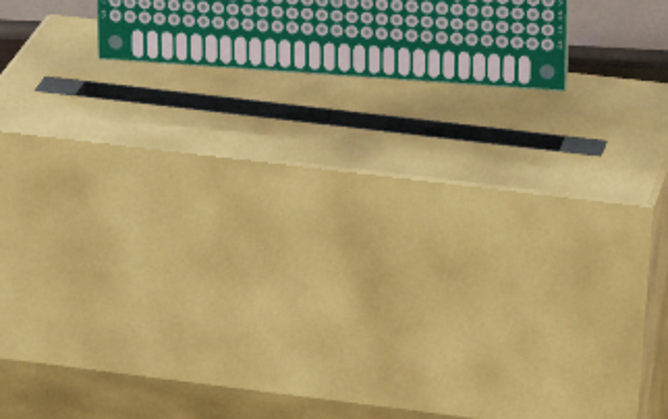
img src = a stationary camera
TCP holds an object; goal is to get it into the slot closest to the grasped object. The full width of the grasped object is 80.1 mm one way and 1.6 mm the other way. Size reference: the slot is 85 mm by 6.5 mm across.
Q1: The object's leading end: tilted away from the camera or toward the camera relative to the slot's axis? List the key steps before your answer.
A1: Leading end at [330, 73]
10 mm back along its center line: [330, 17]
If it were straight, that would be at [332, 18]
The difference has a component of 0.7 px away from the camera
At about 2.12 px/mm, that's 0.7 / 2.12 = 0.3 mm
Its rear end leans asin(0.3 / 10) = 2° that way, so its leading end points toward the camera
So: Toward

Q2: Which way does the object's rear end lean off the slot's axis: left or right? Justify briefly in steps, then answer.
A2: Leading end at [330, 73]
10 mm back along its center line: [330, 17]
If it were straight, that would be at [332, 18]
The difference has a component of 2.3 px left
At about 5.99 px/mm, that's 2.3 / 5.99 = 0.4 mm
Its rear end leans asin(0.4 / 10) = 2° that way, so its leading end points right
So: Left

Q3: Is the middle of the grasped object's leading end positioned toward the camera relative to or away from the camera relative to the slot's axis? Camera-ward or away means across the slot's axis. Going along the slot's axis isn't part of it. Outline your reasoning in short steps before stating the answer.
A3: Leading end at [330, 73], slot at [318, 115]
Gap along the axis ≈ 13.5 mm
Pushed straight in, it lands at [327, 148]
Its miss has a component of 32.5 px toward the camera
Scale that way ≈ 2.21 px/mm
Offset = 32.5 / 2.21 = 14.7 mm
So: Toward

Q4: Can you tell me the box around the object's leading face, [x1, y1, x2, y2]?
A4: [98, 56, 566, 91]

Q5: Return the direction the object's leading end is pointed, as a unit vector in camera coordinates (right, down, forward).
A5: [0.00, 0.91, 0.40]
